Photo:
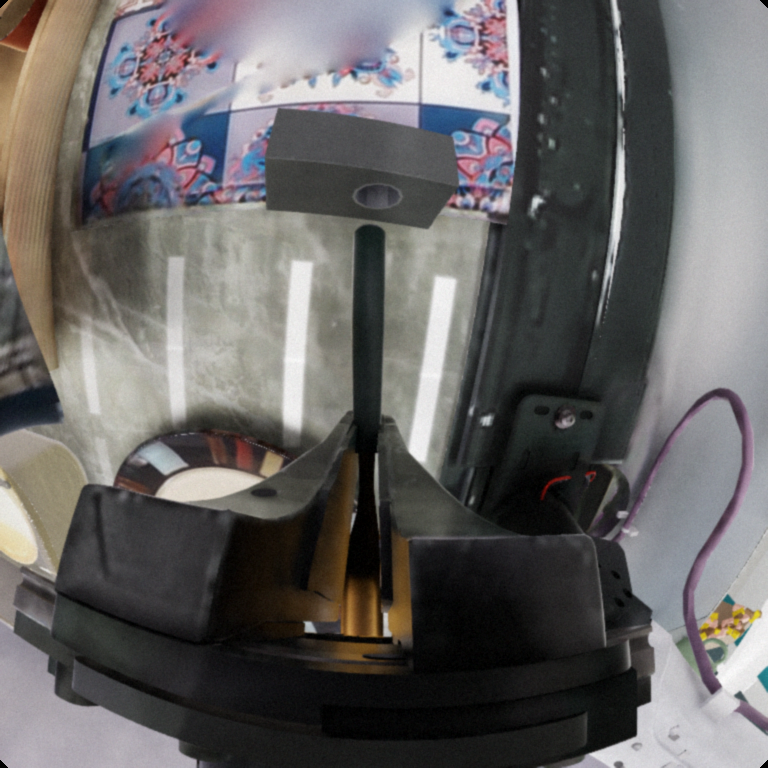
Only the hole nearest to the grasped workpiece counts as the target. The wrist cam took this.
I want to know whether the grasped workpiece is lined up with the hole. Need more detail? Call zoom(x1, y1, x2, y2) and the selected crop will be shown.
zoom(280, 130, 450, 300)
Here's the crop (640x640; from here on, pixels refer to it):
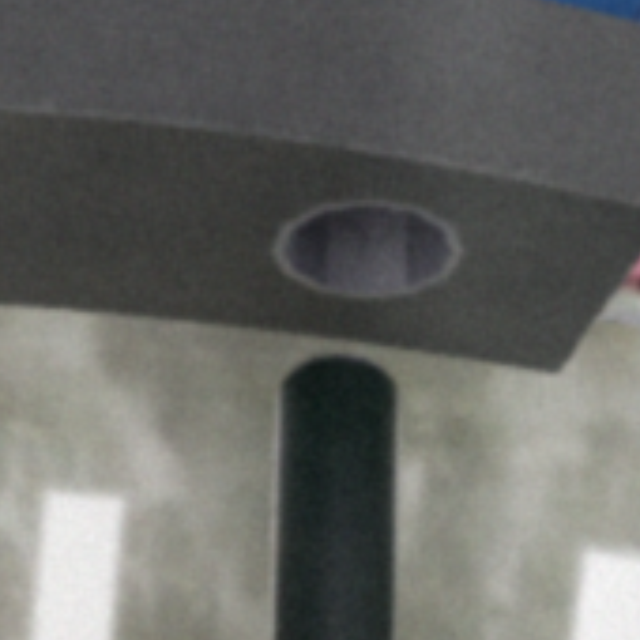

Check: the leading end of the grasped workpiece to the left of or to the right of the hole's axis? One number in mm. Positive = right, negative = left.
-2.7

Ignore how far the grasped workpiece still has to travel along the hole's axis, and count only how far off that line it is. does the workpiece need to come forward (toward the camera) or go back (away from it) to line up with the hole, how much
forward, 10.7 mm

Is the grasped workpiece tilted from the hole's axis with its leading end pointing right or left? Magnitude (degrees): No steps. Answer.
Left, 0.2°
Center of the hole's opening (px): (367, 251)
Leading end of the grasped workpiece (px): (339, 368)
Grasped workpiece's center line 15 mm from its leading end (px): (336, 485)
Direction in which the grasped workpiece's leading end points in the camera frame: [0.01, -0.99, 0.16]

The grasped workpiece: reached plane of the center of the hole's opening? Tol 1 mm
No
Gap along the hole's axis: 8.5 mm
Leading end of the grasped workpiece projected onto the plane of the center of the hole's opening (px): (341, 307)
